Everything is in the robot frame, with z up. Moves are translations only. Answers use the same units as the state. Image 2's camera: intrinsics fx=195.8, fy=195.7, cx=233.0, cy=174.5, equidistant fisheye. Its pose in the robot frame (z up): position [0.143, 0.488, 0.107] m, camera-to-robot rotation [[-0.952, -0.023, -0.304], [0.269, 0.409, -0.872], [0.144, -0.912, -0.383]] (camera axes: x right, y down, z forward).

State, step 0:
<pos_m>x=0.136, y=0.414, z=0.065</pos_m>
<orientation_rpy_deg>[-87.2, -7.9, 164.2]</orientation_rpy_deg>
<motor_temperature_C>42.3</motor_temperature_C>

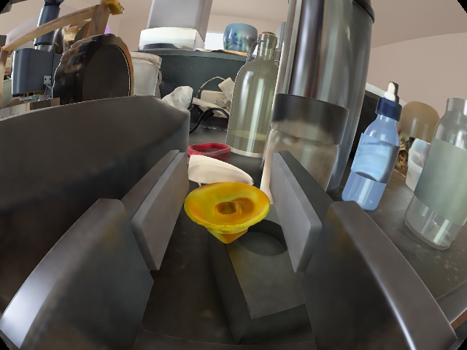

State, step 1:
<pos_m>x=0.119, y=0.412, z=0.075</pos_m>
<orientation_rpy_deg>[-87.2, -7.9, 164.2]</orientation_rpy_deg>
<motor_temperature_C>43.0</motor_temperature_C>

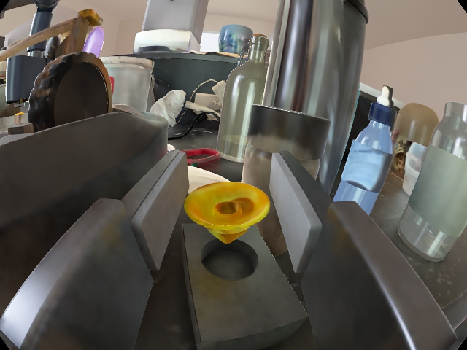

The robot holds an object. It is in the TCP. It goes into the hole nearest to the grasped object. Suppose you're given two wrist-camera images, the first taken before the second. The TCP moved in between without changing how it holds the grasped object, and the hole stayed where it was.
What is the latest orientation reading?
[-87.2, -7.9, 164.2]
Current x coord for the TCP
0.119
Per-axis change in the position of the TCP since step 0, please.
x=-0.017, y=-0.002, z=0.010
